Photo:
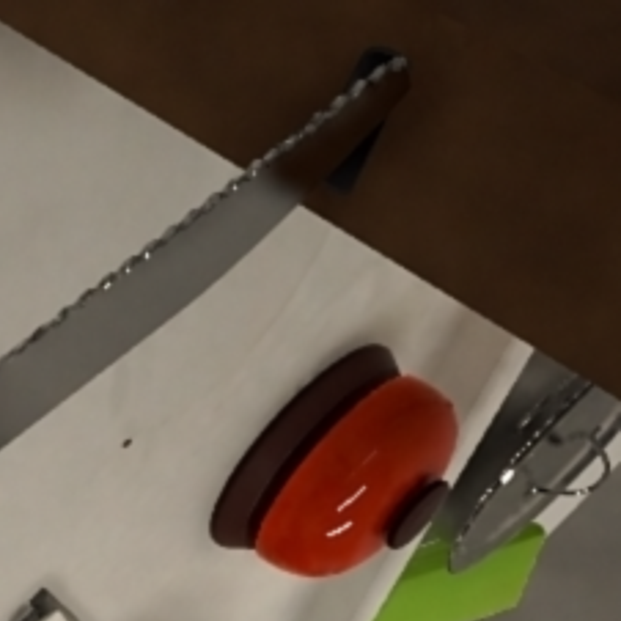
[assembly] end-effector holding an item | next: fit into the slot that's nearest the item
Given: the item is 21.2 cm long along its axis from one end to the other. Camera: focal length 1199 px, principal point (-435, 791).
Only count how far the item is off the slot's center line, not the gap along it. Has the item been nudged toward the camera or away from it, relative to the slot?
Toward it

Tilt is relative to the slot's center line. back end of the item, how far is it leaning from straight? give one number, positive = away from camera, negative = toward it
+4°
